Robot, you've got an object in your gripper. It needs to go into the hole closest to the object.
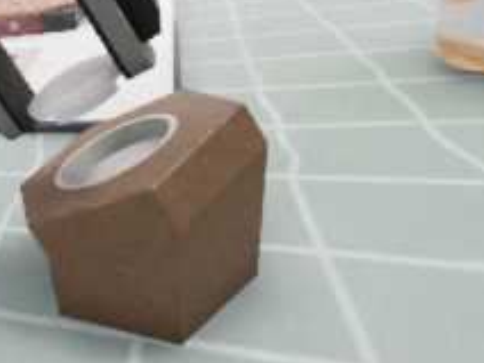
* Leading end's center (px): (87, 104)
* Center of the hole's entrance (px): (111, 150)
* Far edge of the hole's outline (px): (102, 135)
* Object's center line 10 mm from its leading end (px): (67, 75)
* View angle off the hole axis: 71°
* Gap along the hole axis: 16 mm
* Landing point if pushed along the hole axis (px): (116, 151)
